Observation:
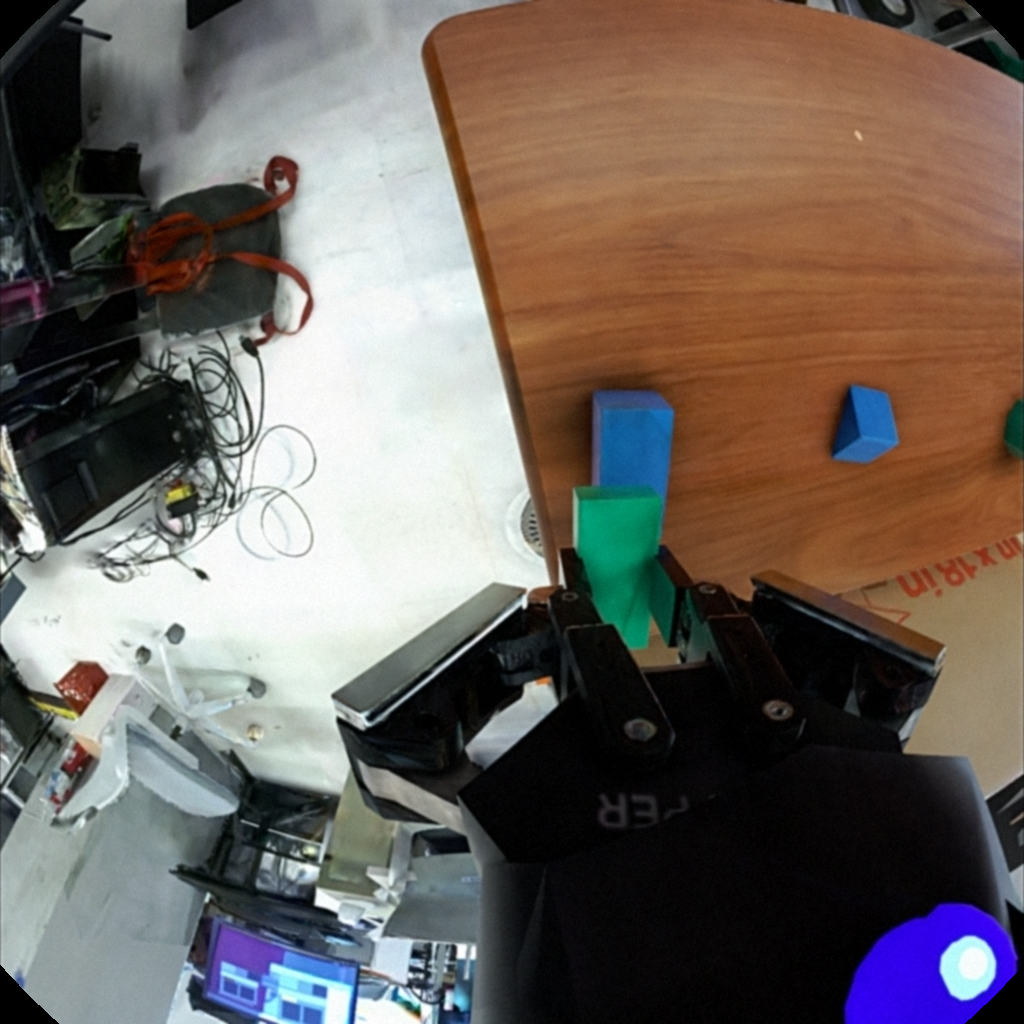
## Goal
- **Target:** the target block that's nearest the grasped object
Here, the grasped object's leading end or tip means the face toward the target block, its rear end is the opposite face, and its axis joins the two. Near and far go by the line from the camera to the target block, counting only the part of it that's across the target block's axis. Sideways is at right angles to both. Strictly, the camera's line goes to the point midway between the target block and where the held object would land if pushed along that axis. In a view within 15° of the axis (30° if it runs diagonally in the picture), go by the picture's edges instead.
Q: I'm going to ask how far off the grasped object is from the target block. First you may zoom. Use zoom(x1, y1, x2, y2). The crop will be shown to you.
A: zoom(430, 370, 790, 730)
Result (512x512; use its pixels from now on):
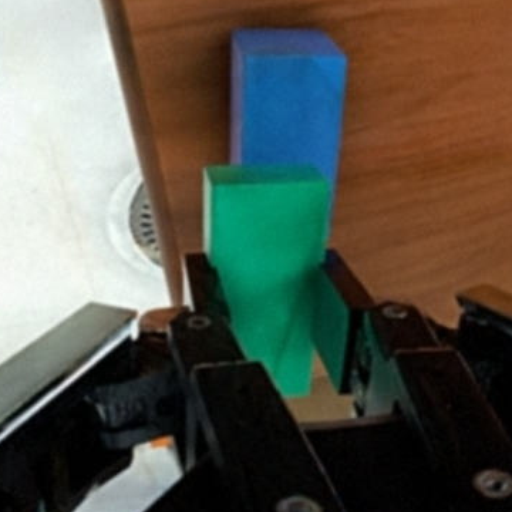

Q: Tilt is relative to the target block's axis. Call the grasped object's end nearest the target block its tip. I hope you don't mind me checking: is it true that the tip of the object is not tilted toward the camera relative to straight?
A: Yes

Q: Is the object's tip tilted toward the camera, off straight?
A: No.

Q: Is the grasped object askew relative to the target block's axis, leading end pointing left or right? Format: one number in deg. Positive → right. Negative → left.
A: -5.0

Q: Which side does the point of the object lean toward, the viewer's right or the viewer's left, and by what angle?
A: The viewer's left, 5.0°

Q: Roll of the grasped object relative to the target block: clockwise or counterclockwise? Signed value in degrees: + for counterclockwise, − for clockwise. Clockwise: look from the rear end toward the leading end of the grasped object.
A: -0.5

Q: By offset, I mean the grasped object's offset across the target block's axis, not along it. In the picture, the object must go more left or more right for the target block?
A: More right

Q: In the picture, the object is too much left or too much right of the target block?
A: Too much left

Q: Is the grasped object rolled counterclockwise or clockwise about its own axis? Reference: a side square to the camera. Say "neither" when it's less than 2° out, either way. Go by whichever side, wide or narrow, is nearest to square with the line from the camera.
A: clockwise

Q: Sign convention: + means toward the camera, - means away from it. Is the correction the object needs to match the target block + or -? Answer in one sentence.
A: The correction is +.

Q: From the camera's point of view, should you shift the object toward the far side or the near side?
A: The near side
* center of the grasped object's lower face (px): [255, 273]
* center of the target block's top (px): [290, 154]
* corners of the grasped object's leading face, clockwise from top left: [203, 165], [314, 162], [297, 365], [199, 371]
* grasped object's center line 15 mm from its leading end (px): [265, 301]
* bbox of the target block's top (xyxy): [236, 54, 348, 243]
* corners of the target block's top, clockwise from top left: [243, 54], [348, 55], [329, 241], [236, 243]
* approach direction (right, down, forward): [0.05, -0.48, 0.87]

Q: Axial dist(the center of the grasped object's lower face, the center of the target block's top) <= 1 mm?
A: no
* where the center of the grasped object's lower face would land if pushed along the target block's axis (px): [242, 216]
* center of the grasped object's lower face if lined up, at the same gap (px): [312, 205]
